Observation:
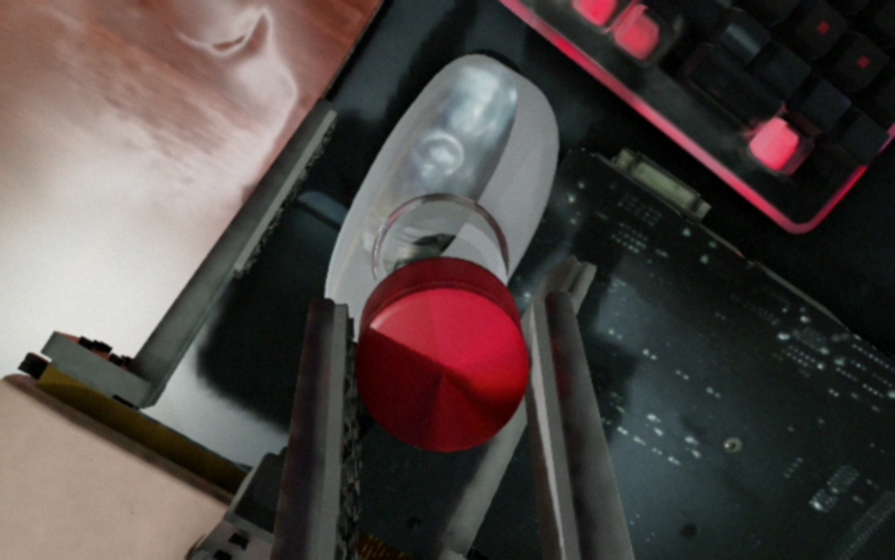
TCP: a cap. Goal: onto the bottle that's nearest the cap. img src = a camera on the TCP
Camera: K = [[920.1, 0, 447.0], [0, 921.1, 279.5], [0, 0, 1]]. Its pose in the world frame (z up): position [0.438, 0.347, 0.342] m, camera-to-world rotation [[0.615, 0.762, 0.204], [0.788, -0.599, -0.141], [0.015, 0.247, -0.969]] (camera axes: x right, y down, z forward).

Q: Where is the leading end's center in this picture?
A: (441, 335)
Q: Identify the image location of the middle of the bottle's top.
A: (441, 282)
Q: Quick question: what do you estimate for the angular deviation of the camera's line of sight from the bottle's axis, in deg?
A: 14°
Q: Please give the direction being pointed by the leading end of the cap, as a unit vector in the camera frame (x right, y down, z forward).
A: [-0.02, -0.30, 0.95]
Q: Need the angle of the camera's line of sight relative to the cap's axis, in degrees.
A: 21°
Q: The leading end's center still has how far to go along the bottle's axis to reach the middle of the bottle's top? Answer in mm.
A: Can't tell exactly when looking along the axis: probably 3 to 21 mm. A look from the side would settle it.
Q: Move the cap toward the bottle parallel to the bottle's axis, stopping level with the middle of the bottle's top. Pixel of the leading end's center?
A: (440, 324)
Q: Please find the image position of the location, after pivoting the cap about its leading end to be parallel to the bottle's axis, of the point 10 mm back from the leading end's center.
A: (441, 352)
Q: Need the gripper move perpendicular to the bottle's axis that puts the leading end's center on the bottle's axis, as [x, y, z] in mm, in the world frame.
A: [-6.5, 5.2, 0.0]
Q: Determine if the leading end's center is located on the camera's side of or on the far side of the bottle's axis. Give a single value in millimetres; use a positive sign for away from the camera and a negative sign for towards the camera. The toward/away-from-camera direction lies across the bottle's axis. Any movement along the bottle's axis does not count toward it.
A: +8.3
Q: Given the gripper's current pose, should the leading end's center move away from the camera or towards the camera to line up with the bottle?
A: towards
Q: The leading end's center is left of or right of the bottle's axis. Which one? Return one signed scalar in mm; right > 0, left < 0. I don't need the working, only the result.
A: -0.4
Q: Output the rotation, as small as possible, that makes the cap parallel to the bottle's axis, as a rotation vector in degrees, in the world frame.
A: [-2, -3, 0]
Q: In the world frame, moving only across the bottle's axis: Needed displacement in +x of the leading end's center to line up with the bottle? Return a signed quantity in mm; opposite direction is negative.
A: -6.5
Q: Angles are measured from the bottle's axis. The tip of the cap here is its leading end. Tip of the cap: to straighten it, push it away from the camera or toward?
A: Away
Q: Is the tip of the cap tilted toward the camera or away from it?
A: toward
